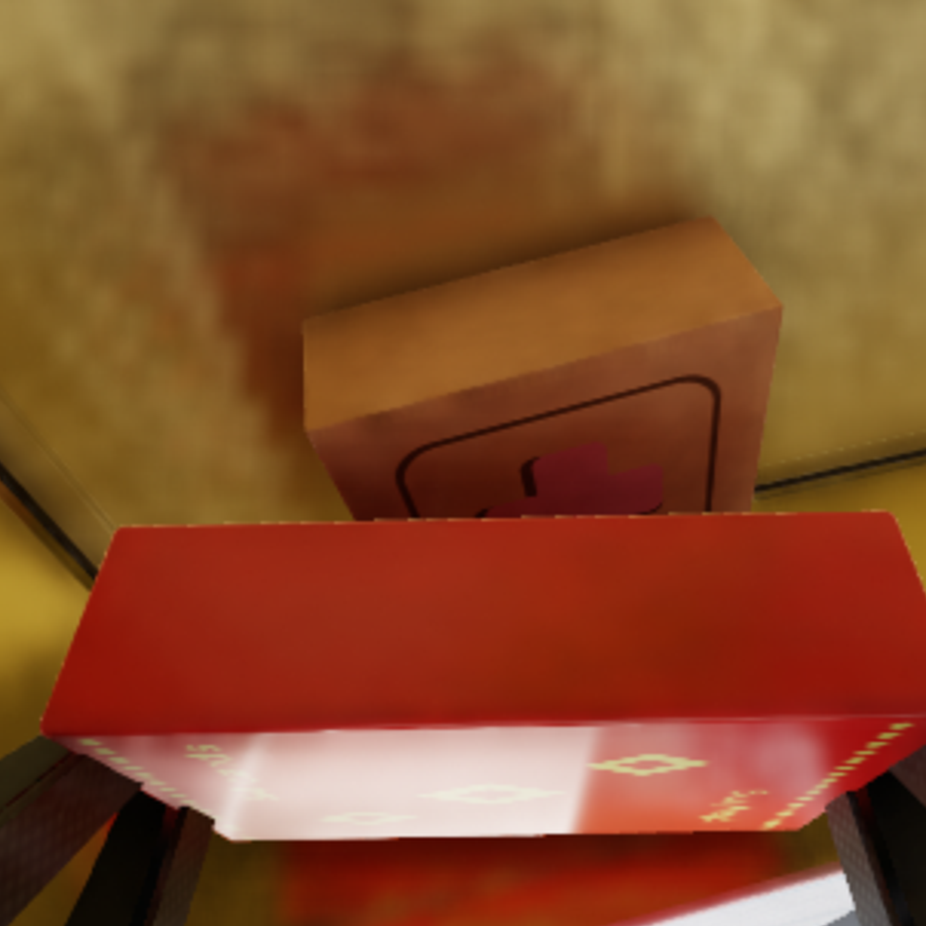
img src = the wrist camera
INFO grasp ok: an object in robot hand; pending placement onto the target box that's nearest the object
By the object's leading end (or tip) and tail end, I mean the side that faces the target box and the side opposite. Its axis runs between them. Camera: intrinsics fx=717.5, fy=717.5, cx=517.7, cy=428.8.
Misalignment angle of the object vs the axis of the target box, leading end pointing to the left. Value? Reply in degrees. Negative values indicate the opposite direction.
-12
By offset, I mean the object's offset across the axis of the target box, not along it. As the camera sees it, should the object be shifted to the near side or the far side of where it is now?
the near side
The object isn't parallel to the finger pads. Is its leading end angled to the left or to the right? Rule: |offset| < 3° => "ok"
ok
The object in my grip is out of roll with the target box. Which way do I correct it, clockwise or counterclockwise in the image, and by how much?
Counterclockwise, by 7°.
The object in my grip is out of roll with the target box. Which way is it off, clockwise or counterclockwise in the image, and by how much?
Clockwise, by 7°.
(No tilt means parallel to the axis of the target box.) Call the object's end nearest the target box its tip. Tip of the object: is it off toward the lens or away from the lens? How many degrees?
Toward the lens, 3°
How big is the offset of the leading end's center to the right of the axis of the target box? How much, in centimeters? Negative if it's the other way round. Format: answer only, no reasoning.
-1.27
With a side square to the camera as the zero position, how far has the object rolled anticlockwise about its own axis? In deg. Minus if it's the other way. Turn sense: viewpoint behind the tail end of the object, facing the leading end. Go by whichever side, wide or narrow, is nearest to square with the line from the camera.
+1
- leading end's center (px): x=509, y=618
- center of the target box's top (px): x=571, y=512
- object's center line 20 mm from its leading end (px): x=511, y=775
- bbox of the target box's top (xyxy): [299, 300, 789, 655]
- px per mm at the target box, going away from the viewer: 4.0
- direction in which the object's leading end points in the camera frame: [-0.02, -0.78, 0.63]
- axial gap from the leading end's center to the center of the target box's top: 1.24 cm
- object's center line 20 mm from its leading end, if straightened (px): x=545, y=767
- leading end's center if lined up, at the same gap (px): x=596, y=584
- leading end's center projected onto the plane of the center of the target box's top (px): x=492, y=545
